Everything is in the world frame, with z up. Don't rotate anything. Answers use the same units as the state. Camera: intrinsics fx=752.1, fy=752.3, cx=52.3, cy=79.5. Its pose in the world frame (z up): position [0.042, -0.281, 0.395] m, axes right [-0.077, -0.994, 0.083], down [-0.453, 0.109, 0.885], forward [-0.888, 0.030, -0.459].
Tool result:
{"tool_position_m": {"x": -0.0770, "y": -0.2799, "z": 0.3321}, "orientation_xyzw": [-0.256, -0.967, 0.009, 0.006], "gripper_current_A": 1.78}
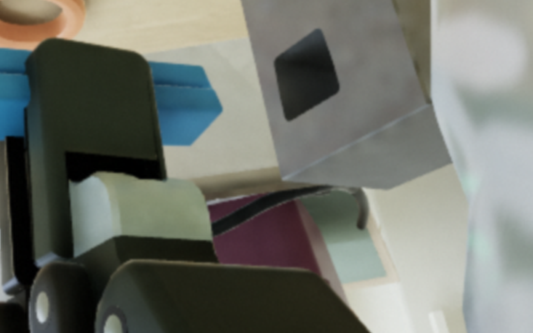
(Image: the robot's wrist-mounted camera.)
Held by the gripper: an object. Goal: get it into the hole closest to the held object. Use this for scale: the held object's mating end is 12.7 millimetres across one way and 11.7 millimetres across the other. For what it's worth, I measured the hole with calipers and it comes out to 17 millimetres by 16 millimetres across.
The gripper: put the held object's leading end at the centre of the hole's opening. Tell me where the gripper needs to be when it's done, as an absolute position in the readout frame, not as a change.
{"x": -0.0932, "y": -0.3062, "z": 0.3201}
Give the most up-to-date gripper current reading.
1.78 A
